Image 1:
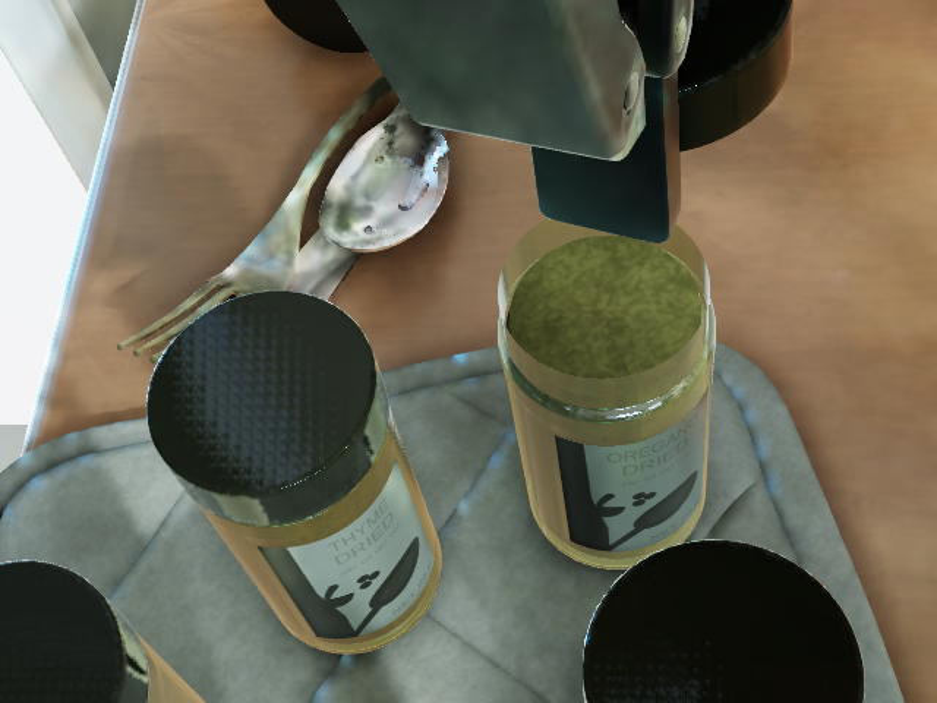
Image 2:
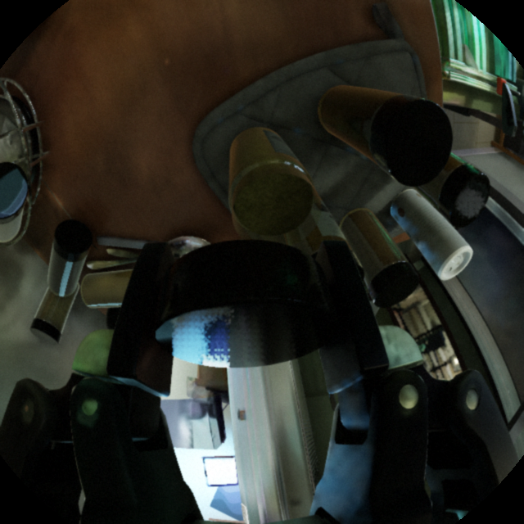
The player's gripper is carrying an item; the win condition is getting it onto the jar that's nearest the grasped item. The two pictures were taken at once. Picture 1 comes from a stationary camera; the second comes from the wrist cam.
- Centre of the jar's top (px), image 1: (604, 312)
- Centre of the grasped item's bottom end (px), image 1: (655, 55)
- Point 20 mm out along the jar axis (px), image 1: (600, 252)
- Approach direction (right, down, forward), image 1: [0.12, 0.52, 0.84]
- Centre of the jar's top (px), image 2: (274, 205)
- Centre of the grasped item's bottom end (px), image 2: (244, 298)
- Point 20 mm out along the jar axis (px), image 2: (282, 231)
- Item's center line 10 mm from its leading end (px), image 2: (246, 333)
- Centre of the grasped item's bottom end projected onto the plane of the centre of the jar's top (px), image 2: (238, 196)
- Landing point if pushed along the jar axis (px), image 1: (656, 251)
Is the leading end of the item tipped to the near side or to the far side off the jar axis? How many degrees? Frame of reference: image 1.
2° to the near side
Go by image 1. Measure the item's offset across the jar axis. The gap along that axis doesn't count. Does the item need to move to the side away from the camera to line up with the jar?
No
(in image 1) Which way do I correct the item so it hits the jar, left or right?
left
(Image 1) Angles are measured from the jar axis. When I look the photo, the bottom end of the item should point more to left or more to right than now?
left
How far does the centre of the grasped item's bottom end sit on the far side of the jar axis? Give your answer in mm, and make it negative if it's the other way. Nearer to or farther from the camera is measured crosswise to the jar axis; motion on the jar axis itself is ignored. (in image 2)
-8.0
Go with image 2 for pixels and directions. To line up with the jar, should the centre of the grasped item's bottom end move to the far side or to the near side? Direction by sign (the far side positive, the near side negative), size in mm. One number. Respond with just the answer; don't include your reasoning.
8.0
